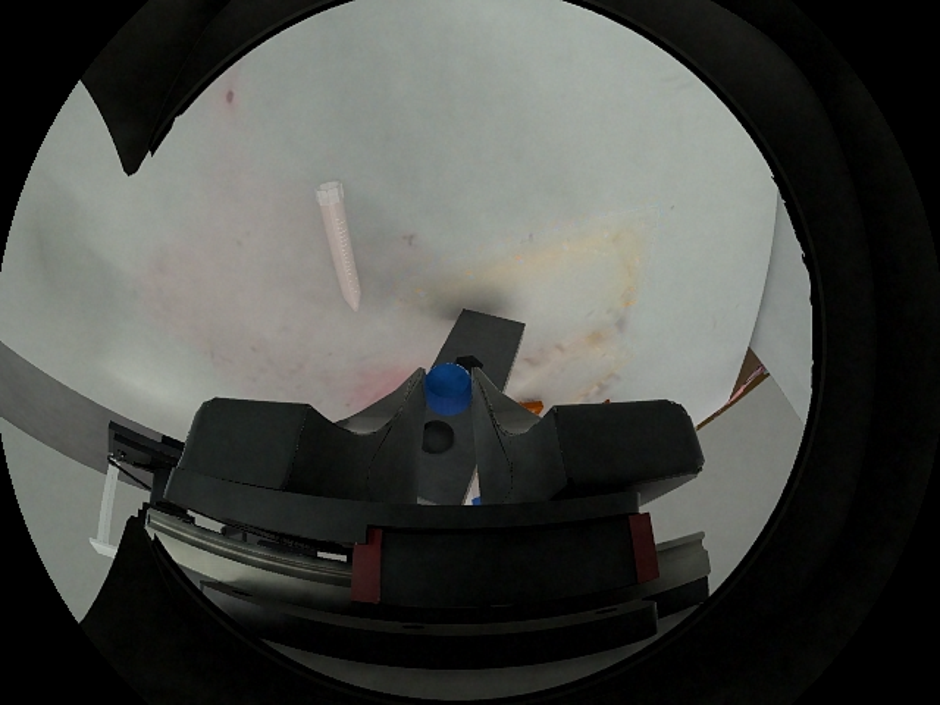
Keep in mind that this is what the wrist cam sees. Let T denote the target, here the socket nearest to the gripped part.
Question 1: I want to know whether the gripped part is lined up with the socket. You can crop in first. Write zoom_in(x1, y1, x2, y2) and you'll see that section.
zoom_in(350, 320, 520, 490)
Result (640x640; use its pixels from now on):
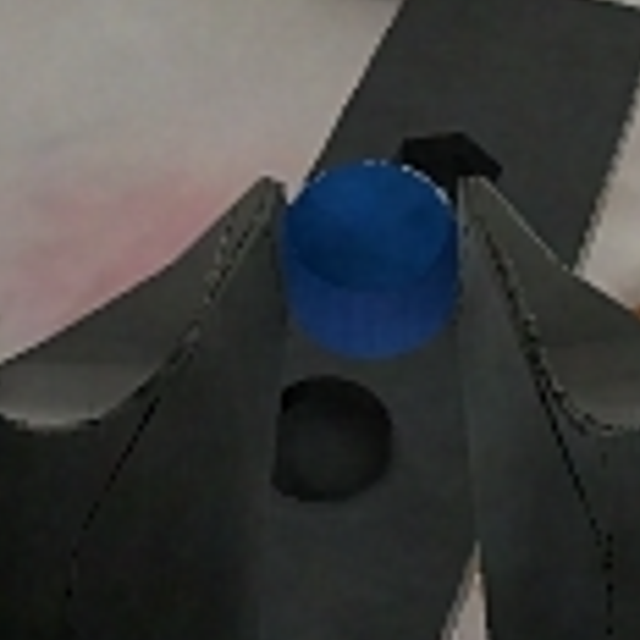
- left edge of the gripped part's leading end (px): (287, 294)
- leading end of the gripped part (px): (372, 283)
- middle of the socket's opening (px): (322, 438)
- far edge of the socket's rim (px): (315, 377)
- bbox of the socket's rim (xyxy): [252, 376, 394, 503]
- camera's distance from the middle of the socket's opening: 20.6 cm
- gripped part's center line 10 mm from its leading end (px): (369, 236)
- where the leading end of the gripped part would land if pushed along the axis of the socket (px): (389, 473)
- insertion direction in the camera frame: [-0.01, 0.66, 0.76]
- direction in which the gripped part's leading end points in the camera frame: [-0.01, 0.66, 0.75]
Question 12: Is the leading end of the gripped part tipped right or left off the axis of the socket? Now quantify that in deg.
0°
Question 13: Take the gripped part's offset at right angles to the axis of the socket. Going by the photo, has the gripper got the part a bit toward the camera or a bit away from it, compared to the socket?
A bit toward the camera, 7.9 mm.
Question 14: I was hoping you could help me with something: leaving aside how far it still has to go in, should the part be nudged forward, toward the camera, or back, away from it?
back
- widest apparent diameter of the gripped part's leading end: 172 px
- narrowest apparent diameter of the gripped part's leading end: 143 px
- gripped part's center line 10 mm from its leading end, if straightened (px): (368, 236)
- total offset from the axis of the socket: 12.8 mm
